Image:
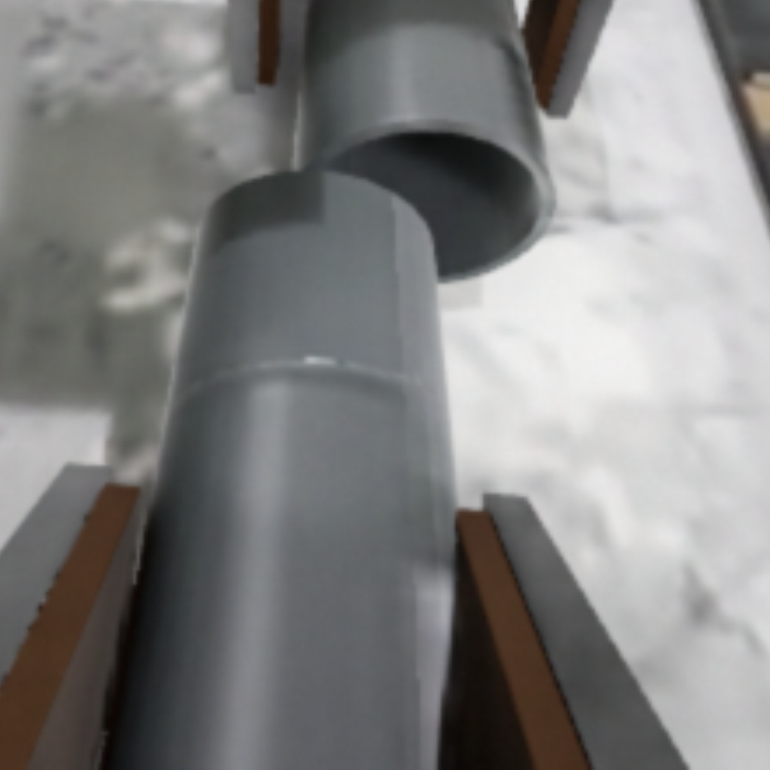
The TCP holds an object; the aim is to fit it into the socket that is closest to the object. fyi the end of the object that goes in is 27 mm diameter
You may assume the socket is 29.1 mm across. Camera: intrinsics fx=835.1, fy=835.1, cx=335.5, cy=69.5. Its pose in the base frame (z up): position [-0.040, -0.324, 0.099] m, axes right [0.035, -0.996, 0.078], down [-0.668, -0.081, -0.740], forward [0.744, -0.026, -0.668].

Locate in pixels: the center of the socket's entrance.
(421, 208)

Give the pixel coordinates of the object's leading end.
(314, 252)

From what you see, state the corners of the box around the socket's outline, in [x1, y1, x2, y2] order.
[305, 128, 540, 274]

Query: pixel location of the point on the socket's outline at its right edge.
(540, 209)

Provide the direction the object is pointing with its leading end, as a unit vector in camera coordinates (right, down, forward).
[0.04, -0.64, 0.77]

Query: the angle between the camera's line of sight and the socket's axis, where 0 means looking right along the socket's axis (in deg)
52 degrees

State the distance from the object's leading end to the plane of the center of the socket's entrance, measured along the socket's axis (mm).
9.9 mm

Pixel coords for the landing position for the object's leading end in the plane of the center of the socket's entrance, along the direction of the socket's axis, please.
(318, 183)

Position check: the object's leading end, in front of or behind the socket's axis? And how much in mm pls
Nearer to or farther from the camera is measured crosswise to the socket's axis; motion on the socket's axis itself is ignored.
in front, 4.8 mm

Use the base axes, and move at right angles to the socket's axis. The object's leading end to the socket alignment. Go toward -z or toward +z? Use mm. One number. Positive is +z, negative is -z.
-3.4

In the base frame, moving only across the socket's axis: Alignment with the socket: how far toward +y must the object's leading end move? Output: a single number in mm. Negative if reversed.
-13.1

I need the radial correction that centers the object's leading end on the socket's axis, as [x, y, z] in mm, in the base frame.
[0.2, -13.1, -3.4]

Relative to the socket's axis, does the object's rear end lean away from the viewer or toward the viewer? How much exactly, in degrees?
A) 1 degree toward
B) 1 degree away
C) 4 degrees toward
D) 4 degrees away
C

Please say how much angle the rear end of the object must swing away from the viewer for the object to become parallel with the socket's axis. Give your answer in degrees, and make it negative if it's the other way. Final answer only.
4

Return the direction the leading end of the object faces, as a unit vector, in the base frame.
[1.00, -0.01, -0.04]
